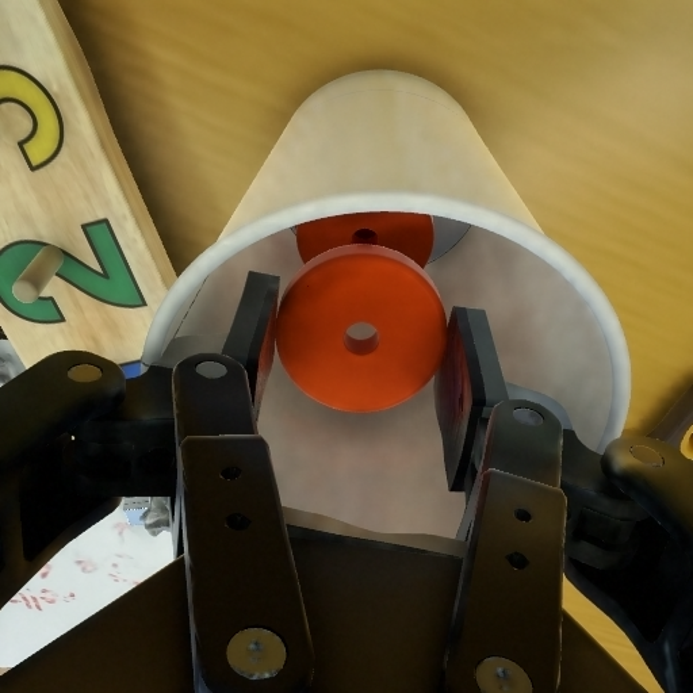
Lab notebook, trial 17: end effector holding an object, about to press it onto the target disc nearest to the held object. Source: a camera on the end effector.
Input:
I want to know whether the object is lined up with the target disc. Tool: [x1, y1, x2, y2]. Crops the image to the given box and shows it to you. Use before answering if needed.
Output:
[180, 50, 600, 470]
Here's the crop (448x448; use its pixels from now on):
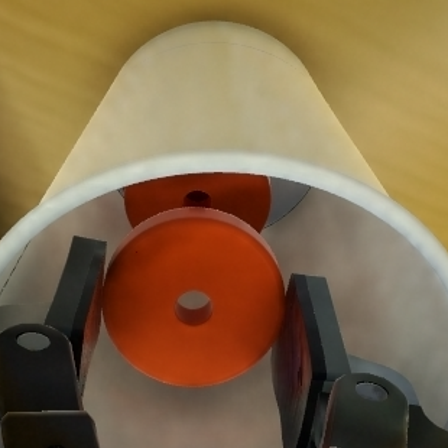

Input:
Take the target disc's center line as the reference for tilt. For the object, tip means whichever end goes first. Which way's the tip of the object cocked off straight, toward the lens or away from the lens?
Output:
Away

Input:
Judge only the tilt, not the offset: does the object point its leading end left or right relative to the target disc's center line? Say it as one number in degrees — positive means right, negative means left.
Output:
-1

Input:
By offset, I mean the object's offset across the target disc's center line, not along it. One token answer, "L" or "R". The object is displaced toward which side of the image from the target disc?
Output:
L

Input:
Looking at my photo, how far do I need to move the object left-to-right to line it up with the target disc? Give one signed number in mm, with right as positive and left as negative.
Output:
+0.8 mm

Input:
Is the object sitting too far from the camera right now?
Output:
No

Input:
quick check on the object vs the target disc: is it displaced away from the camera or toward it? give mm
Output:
toward the camera, 2.0 mm

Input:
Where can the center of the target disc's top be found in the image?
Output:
x=197, y=205

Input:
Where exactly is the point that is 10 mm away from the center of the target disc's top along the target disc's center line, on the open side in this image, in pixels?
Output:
x=197, y=225

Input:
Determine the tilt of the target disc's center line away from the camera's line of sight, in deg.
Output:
29°

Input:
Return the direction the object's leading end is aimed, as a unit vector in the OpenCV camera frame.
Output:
[0.00, -0.41, 0.91]

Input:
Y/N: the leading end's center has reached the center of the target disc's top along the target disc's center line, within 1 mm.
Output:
no

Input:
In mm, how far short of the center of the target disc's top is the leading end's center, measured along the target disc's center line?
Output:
40.2 mm

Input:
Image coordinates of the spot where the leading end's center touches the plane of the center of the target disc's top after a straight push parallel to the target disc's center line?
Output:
x=194, y=198

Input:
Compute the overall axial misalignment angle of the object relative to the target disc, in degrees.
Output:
12°
